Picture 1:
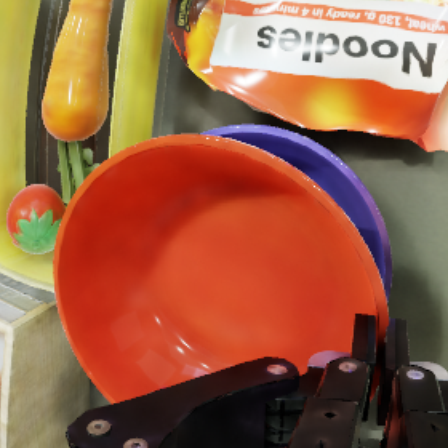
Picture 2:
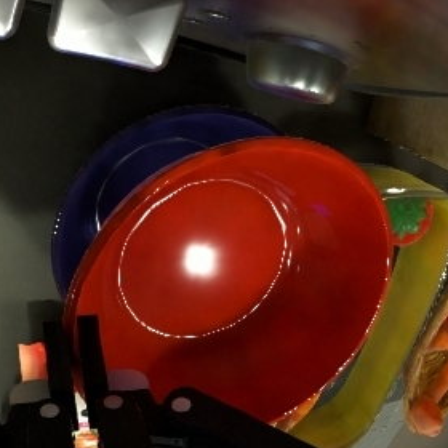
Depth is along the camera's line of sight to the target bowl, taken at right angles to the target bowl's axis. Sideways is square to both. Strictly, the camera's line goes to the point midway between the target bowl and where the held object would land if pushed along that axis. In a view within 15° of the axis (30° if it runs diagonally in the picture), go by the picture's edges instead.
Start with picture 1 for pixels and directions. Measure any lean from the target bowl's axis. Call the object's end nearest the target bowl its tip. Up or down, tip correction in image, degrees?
Down 2.5°
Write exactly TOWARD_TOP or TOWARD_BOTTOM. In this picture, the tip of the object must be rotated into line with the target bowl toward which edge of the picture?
TOWARD_BOTTOM
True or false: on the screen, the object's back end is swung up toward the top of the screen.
False
